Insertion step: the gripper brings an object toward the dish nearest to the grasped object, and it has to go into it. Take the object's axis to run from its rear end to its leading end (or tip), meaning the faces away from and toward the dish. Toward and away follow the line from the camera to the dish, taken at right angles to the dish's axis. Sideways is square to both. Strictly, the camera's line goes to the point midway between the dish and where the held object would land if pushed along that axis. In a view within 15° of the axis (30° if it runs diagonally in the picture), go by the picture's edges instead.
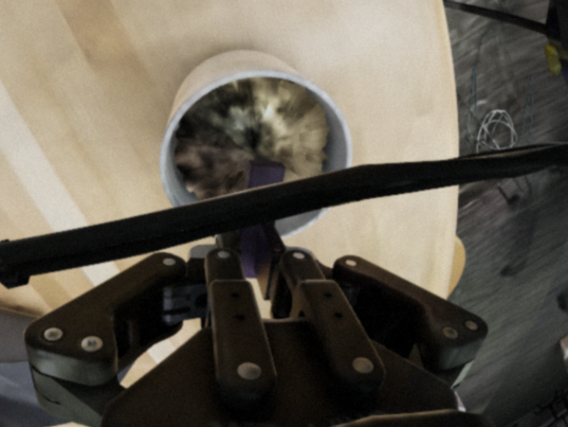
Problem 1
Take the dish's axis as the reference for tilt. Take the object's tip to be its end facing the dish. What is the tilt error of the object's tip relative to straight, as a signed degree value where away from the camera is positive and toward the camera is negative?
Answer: +7°
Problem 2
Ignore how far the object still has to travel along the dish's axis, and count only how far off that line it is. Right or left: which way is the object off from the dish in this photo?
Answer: It's off to the left.
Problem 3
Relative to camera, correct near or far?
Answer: Near
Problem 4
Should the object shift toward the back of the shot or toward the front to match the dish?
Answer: Toward the front
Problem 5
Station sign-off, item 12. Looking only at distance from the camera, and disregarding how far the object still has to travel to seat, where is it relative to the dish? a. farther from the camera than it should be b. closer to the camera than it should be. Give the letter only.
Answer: a
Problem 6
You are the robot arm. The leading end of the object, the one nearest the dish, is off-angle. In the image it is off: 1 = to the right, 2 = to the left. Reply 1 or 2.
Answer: 2
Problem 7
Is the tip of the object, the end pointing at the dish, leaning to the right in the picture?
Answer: No
